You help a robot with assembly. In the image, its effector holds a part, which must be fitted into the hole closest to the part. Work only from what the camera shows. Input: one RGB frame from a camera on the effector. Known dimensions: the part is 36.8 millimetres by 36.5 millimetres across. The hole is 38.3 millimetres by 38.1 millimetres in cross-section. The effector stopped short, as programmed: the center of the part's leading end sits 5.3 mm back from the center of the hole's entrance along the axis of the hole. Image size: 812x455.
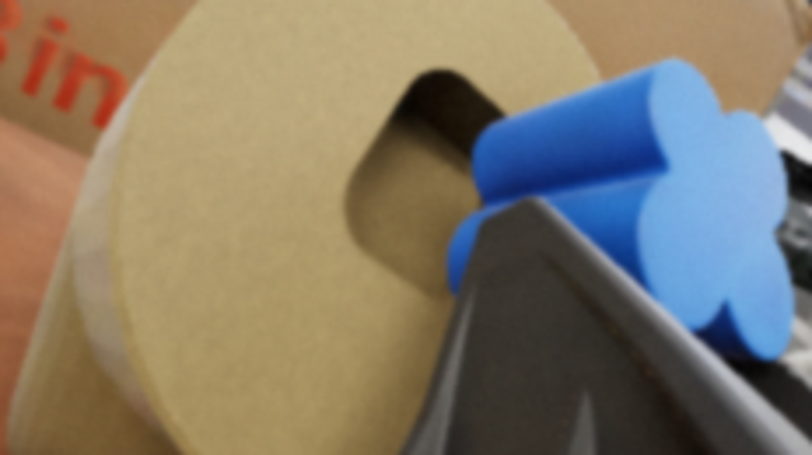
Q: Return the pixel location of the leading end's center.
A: (537, 229)
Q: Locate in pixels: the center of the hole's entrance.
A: (461, 188)
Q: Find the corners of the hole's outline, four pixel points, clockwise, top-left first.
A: (433, 48), (559, 163), (491, 339), (318, 223)
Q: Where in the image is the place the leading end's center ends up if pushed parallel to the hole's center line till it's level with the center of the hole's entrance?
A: (519, 231)
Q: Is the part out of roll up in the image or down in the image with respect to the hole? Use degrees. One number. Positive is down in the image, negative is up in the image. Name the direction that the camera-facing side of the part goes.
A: 14
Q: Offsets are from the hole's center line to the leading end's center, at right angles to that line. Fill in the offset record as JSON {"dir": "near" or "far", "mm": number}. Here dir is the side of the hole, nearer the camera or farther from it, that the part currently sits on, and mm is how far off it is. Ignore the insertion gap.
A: {"dir": "far", "mm": 12.6}
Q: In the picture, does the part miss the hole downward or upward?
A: It misses downward in the picture.
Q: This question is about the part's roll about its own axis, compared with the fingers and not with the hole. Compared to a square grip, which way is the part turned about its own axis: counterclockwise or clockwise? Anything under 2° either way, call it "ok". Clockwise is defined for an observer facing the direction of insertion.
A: Counterclockwise
